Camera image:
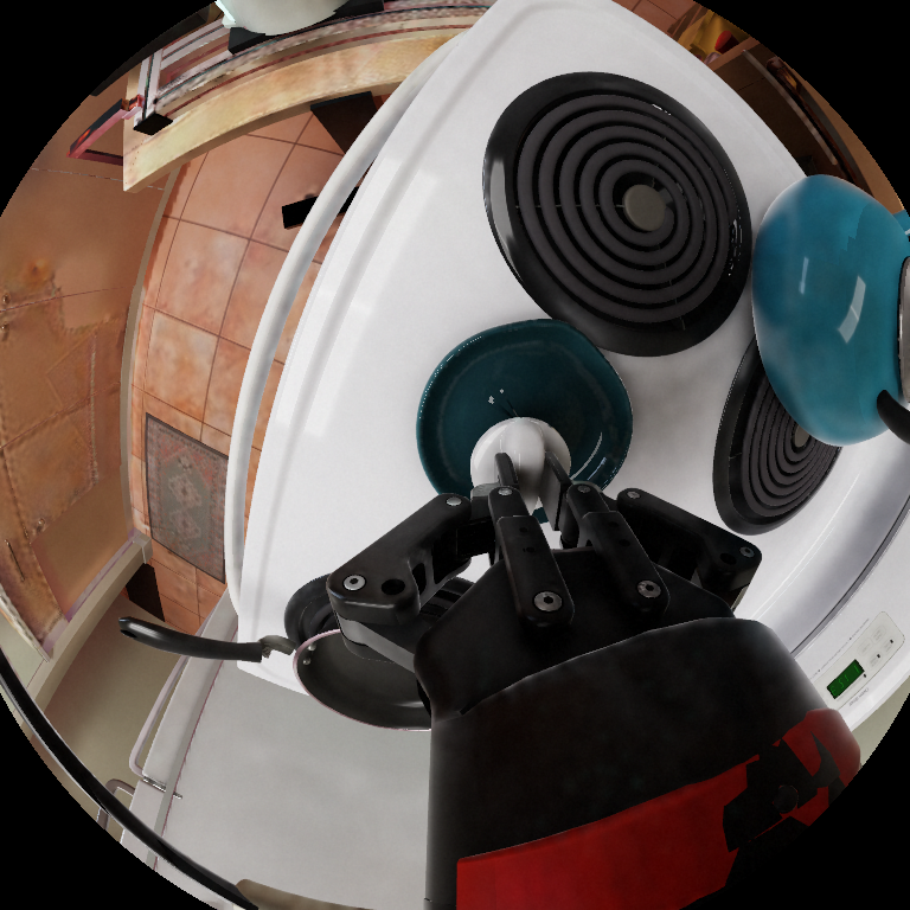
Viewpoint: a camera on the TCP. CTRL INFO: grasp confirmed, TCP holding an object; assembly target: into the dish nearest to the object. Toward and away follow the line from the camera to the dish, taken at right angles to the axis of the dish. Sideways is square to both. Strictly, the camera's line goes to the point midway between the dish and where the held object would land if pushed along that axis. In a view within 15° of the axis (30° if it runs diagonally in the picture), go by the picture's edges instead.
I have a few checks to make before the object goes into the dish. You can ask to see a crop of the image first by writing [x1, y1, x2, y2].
[230, 250, 670, 690]
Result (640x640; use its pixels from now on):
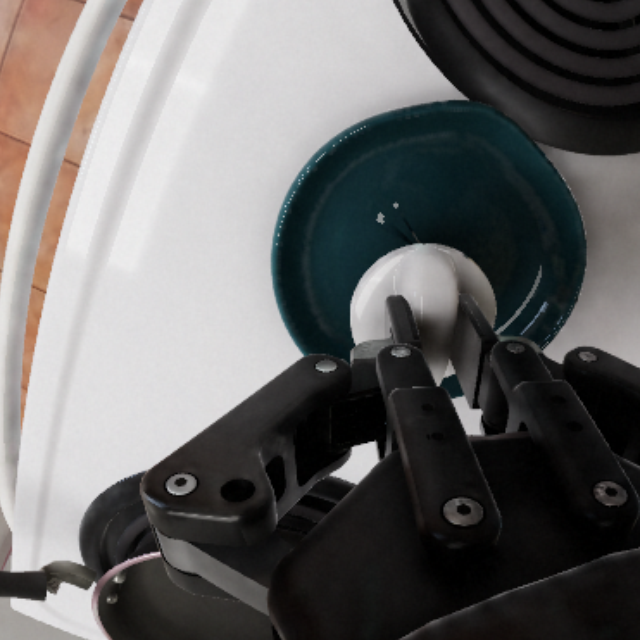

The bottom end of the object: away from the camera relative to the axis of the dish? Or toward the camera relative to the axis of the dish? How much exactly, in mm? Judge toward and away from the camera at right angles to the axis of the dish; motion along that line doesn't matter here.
away, 0.3 mm

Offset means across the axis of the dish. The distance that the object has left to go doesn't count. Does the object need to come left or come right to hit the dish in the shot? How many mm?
Right, 12.5 mm

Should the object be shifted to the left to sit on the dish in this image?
No

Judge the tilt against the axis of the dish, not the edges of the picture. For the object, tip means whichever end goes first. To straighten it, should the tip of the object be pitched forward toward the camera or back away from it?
The tip should be pitched forward toward the camera.

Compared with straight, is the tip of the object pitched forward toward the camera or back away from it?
The tip is pitched back away from the camera.

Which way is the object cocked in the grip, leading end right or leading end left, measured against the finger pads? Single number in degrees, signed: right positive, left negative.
-1
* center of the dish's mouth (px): x=440, y=272
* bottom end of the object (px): x=422, y=312
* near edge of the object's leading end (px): x=391, y=252
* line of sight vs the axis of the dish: 27°
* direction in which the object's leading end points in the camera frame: [-0.01, -0.39, 0.92]
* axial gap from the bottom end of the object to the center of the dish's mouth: 21.2 mm
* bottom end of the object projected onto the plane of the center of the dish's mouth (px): x=411, y=287
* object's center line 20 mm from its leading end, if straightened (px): x=434, y=342
